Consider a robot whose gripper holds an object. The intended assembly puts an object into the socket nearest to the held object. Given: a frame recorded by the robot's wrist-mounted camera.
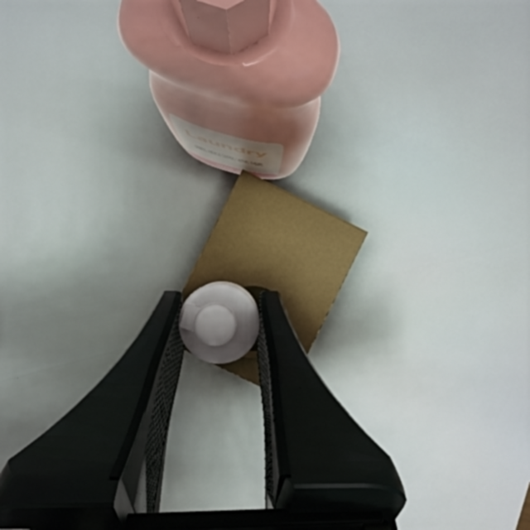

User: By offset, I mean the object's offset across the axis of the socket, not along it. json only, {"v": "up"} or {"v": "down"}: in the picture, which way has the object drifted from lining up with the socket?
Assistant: {"v": "up"}

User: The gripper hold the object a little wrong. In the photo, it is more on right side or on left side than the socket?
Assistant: Left side

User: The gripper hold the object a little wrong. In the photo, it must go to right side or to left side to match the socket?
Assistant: Right side

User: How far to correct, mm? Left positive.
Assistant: -10.4 mm
